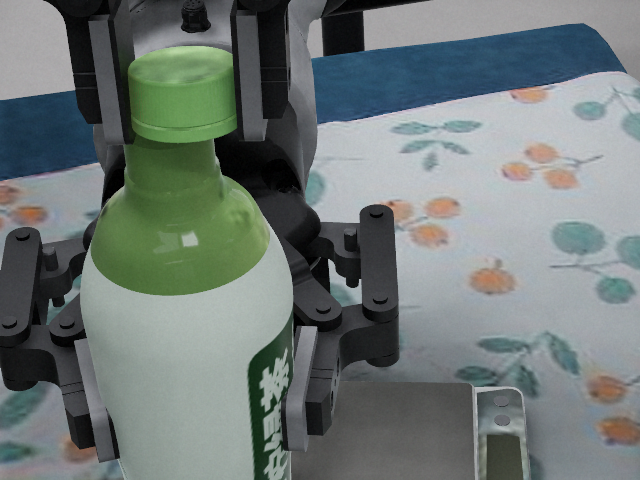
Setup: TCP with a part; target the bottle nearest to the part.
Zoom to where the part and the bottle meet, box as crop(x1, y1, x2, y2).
crop(50, 0, 300, 250)
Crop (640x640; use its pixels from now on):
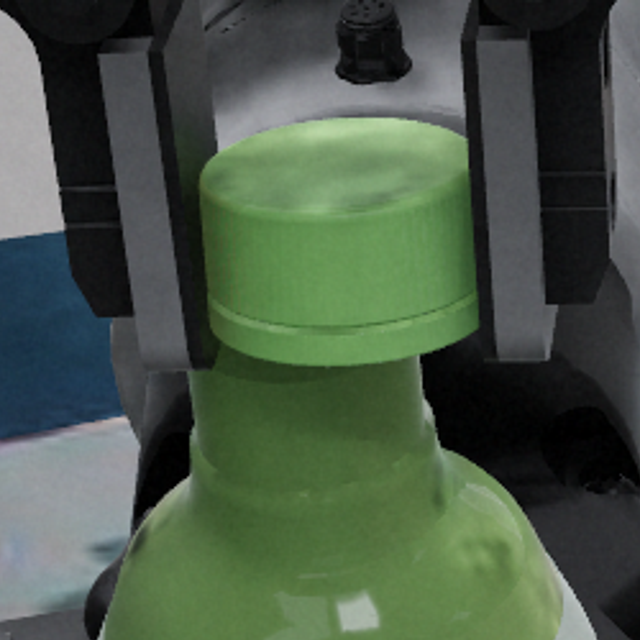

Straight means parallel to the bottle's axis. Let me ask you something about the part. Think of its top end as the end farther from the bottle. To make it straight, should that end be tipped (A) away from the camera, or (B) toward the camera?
B

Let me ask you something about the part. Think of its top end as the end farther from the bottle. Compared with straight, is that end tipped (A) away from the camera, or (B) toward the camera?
A

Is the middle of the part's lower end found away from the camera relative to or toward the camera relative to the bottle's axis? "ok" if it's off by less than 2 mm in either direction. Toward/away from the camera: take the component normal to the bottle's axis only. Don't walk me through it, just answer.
toward

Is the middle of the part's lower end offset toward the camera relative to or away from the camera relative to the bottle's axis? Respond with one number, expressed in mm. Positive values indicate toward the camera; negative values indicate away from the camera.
+7.1

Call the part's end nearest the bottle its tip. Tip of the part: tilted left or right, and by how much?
Left by 2°
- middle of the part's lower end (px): (353, 311)
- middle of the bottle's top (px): (298, 318)
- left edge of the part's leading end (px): (209, 323)
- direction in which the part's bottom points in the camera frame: [0.04, 0.89, 0.44]
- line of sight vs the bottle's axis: 58 degrees
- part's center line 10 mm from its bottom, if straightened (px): (343, 230)
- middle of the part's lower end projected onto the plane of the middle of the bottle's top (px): (357, 346)
